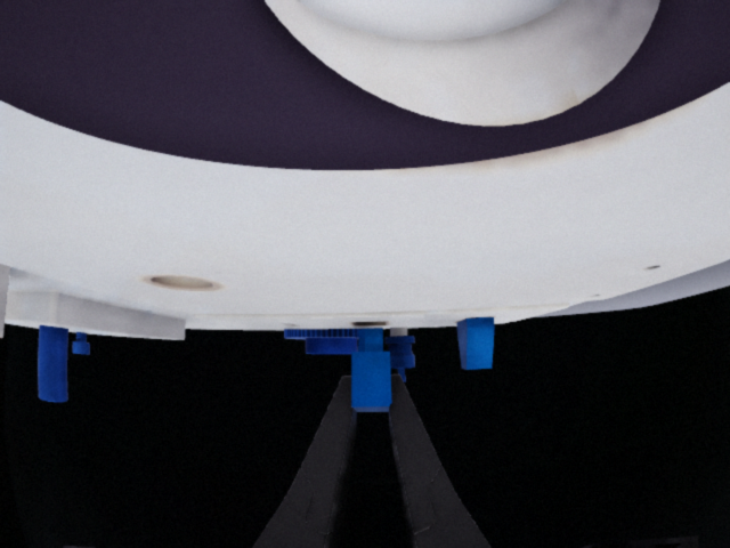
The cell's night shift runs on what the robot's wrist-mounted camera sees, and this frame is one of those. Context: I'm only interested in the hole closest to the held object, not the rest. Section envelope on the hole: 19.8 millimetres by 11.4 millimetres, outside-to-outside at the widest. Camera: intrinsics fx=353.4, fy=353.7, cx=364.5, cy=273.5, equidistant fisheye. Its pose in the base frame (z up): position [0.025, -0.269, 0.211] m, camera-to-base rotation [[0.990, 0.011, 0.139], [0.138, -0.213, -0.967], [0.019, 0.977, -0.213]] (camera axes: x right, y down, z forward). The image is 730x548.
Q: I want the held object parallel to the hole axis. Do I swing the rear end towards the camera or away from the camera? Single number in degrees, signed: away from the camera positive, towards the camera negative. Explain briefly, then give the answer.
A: If it were straight, the held object would be seen about 88° from end-on
It's seen about 73° from end-on
Its rear end leans 88 - 73 = 15° towards the camera, so its leading end points away from the camera
Answer: 15
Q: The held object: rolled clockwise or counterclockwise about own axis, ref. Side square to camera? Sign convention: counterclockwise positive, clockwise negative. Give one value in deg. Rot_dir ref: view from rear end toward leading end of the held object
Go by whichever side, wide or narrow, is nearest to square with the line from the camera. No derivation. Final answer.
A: -1
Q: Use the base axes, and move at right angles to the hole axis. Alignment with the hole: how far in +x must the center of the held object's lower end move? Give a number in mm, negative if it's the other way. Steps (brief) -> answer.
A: Move right ≈ -0.3 mm, along [0.99, 0.15, 0.00]
Move away from the camera ≈ -0.4 mm, along [0.15, -0.99, 0.00]
x: -0.3 × 0.99 + -0.4 × 0.15 = -0.4 mm
Answer: -0.4
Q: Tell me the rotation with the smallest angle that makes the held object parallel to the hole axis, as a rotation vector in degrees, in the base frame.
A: [14, 2, 0]
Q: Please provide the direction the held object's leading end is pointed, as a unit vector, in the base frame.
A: [0.04, -0.24, -0.97]
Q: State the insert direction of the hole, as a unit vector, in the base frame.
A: [0.00, 0.00, -1.00]
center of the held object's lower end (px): (370, 335)
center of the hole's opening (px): (369, 324)
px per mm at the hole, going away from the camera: 0.2
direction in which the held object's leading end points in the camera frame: [-0.01, -0.89, 0.45]
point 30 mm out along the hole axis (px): (371, 409)
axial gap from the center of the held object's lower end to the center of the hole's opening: 4.0 mm
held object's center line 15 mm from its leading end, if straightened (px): (371, 378)
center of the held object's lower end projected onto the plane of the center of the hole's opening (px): (370, 324)
